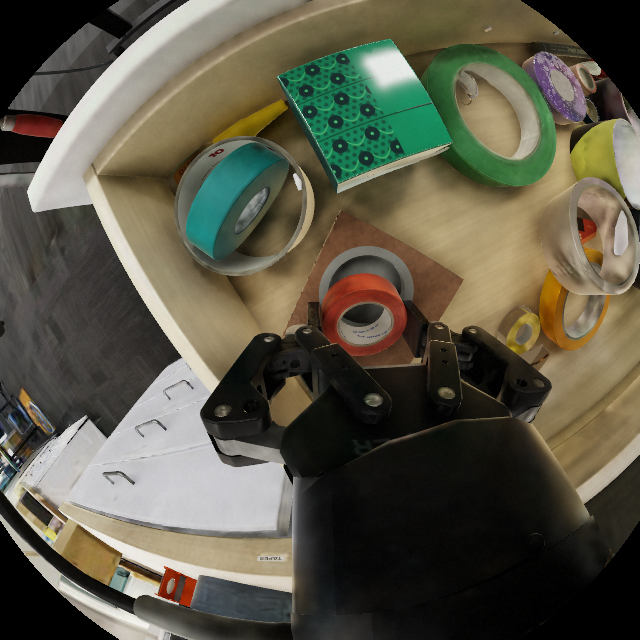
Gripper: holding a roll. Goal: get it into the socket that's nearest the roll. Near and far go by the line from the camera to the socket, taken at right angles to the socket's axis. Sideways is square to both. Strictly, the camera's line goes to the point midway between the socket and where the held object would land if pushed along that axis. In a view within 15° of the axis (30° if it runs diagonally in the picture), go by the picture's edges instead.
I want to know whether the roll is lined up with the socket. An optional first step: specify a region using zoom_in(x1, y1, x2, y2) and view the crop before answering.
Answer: zoom_in(230, 210, 420, 400)
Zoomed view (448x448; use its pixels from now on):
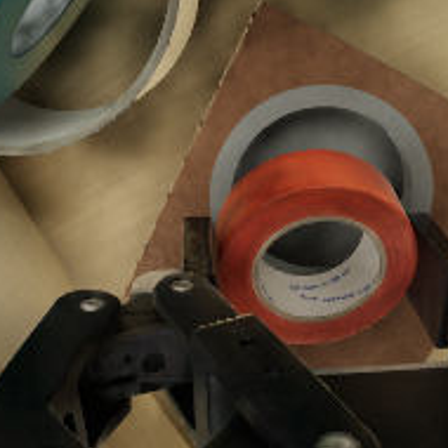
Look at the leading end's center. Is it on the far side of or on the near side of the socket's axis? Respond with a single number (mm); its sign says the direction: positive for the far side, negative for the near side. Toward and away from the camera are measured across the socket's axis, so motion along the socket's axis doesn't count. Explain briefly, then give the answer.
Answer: Leading end at (309, 231), socket at (323, 198)
Gap along the axis ≈ 8.0 mm
Pushed straight in, it lands at (306, 221)
Its miss has a component of 16.1 px to the far side
Scale that way ≈ 3.18 px/mm
Offset = 16.1 / 3.18 = 5.1 mm
So: 5.1
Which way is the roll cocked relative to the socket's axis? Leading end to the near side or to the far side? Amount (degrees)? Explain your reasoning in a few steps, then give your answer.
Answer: If it were straight, the roll would be seen about 22° from end-on
It's seen about 37° from end-on
Its tail end leans 37 - 22 = 15° to the far side, so its leading end points to the near side
So: 15° to the near side
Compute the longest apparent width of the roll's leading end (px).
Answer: 186
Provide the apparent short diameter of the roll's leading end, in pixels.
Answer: 150
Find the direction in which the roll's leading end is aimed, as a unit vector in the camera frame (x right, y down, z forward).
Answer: [-0.02, -0.61, 0.79]
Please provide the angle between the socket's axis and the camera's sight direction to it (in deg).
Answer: 20
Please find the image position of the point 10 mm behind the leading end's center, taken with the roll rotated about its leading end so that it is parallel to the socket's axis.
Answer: (313, 244)
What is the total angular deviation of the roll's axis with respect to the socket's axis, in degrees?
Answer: 14
